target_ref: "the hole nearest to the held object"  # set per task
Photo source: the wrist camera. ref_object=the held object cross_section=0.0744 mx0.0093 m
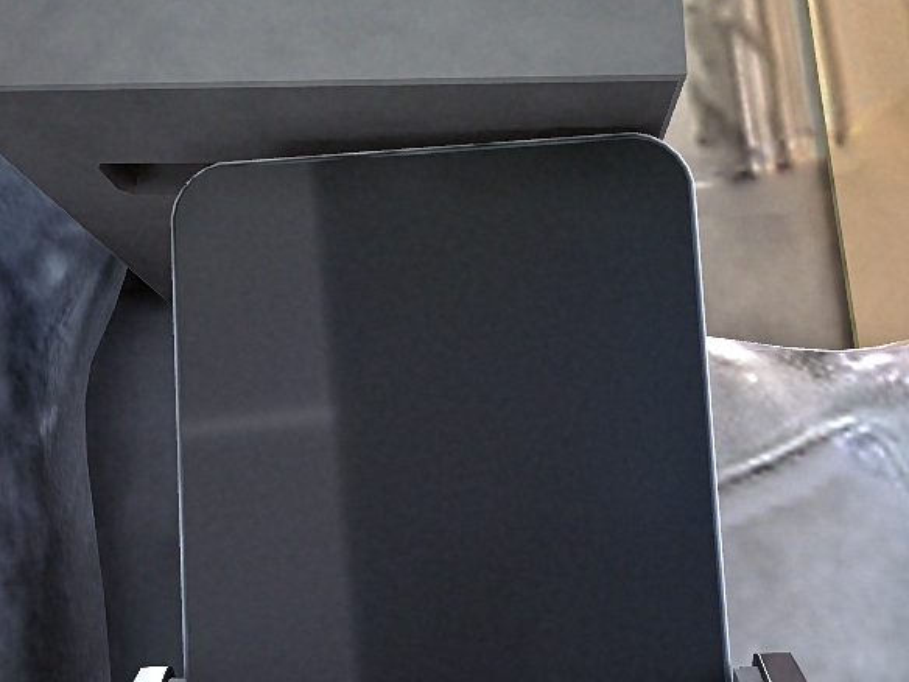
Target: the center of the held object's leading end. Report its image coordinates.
(424, 153)

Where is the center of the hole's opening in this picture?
(329, 179)

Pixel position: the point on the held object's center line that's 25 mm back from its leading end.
(433, 324)

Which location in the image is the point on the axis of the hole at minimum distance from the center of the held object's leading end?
(327, 200)

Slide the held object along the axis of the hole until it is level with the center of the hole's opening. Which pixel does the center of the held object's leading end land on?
(425, 129)

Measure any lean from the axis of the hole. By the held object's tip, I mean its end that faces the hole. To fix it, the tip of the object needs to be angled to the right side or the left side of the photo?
It needs to be angled to the right side.

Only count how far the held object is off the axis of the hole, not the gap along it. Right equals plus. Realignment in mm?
-14 mm

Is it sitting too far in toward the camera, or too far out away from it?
Too far in toward the camera

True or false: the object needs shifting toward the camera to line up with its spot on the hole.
False

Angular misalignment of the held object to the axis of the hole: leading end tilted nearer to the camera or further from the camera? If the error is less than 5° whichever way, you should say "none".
Nearer

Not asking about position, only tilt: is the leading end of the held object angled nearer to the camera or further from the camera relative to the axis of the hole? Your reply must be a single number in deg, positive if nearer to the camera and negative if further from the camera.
14

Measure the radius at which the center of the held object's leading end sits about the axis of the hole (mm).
24
